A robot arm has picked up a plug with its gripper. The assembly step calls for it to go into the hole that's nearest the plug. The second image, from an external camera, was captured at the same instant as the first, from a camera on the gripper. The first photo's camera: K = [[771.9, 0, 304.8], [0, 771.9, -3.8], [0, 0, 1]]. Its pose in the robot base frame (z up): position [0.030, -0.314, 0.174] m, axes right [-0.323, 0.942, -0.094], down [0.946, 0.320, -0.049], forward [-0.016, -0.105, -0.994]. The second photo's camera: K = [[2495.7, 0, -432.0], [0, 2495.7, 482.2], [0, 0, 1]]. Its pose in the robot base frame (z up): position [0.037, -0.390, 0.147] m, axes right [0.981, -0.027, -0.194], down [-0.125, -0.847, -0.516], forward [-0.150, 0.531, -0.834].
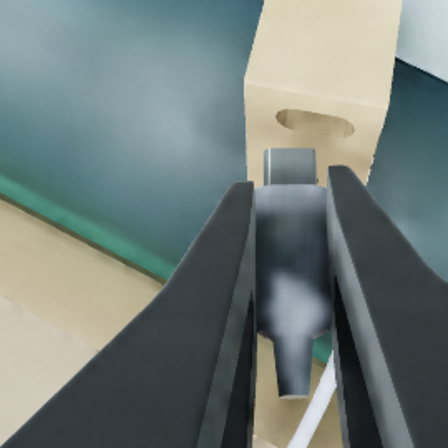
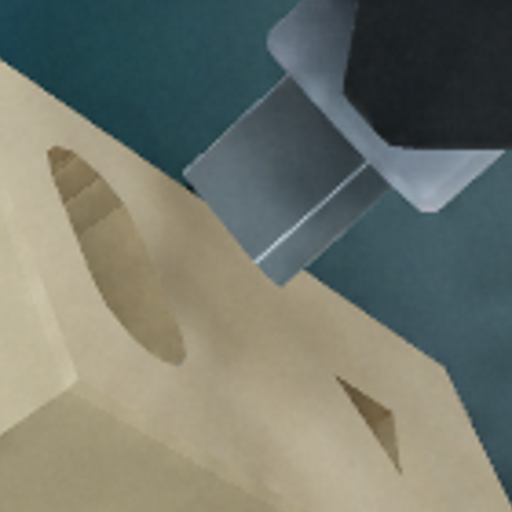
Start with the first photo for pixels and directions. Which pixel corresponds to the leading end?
(289, 151)

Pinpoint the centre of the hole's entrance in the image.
(315, 123)

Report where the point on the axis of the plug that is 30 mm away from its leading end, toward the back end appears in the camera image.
(293, 359)

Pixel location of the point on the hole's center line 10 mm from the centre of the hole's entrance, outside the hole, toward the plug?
(304, 181)

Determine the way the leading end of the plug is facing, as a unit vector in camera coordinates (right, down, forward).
[-0.03, -0.83, 0.56]

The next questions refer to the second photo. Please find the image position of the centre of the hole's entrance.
(116, 253)

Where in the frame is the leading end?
(231, 229)

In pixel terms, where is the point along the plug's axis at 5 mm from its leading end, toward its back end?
(316, 151)

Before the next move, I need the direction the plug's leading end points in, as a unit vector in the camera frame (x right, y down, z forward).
[-0.66, 0.66, 0.36]

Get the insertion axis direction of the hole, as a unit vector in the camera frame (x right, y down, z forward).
[-0.69, 0.52, 0.51]

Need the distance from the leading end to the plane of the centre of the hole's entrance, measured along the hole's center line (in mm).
5.7 mm

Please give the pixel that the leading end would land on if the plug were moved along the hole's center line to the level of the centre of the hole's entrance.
(130, 299)

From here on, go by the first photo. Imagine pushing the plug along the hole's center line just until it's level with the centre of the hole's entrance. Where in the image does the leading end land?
(296, 118)

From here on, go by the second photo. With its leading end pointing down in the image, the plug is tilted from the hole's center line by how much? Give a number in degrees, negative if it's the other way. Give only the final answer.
8

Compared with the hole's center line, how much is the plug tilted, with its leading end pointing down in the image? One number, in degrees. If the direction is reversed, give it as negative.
8

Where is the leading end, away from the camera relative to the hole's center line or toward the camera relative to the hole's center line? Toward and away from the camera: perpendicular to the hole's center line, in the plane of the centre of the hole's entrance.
toward

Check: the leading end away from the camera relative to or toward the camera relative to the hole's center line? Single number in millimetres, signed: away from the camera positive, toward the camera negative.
-2.3

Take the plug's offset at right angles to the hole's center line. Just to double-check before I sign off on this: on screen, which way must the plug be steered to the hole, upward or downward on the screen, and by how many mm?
Upward, 2.1 mm

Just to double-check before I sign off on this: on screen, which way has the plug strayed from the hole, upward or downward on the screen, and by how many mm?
Downward, 2.1 mm

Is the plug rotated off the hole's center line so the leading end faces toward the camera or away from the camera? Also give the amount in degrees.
toward, 9 degrees
